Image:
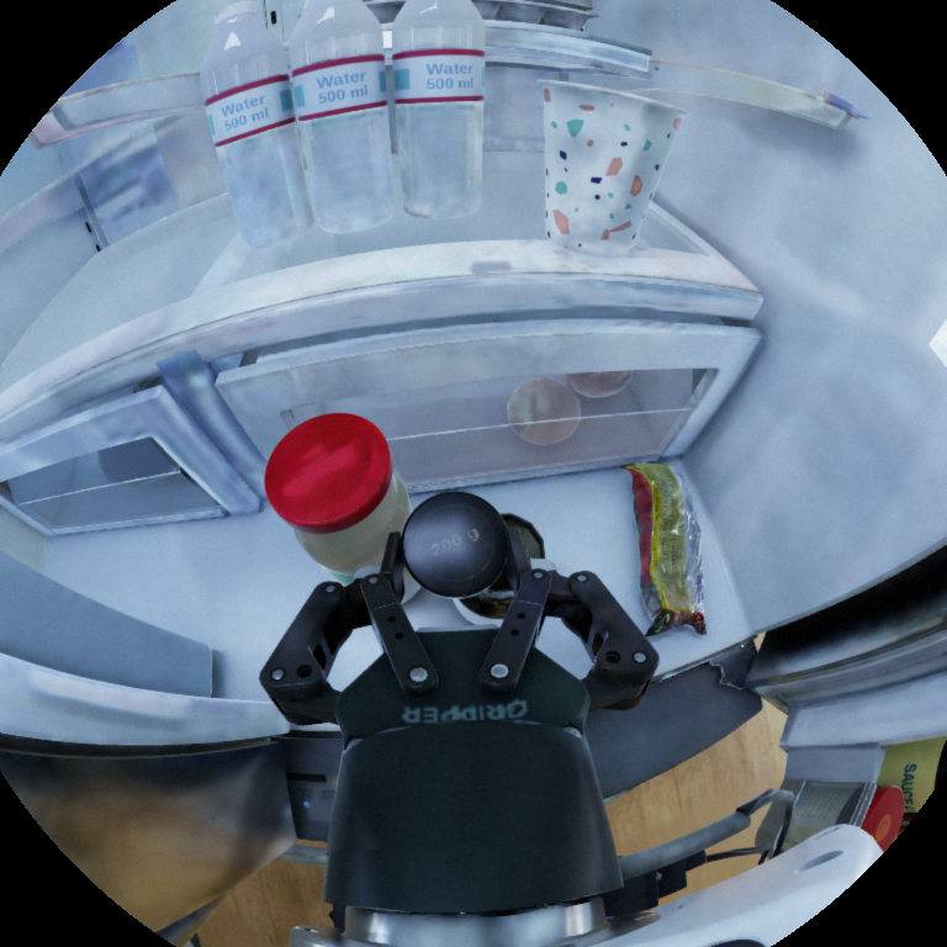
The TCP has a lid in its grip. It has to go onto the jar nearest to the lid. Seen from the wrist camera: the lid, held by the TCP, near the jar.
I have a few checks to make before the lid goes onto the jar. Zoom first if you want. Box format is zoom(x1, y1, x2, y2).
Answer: zoom(270, 390, 600, 720)
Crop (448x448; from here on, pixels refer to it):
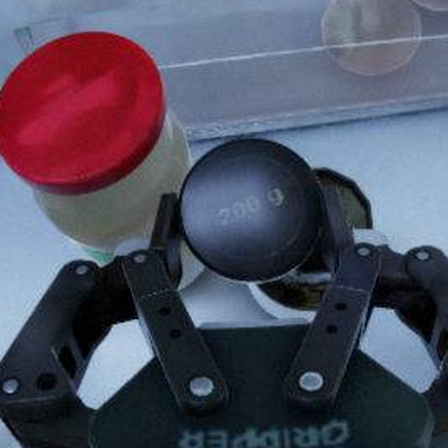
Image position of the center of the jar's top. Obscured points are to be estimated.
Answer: x=316, y=218
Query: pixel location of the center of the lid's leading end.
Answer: x=251, y=212
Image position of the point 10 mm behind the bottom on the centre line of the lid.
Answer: x=250, y=207
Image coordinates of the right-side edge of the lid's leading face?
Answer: x=322, y=218
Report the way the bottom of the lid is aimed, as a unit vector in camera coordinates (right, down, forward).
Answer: [-0.02, 0.37, 0.93]
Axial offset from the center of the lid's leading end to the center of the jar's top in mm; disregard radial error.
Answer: 18.7 mm
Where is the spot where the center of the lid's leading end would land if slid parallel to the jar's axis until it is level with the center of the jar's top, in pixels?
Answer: x=252, y=227
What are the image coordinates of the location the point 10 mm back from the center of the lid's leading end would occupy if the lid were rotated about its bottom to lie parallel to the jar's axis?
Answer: x=250, y=203
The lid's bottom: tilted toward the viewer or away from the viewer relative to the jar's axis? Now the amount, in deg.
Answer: away, 10°
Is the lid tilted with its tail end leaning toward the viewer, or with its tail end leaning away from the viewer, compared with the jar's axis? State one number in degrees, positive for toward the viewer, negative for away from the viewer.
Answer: 10
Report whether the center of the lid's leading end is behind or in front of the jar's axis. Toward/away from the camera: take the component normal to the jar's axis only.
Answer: in front
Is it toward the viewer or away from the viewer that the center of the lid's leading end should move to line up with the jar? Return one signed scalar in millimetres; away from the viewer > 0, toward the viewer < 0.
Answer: 6.7
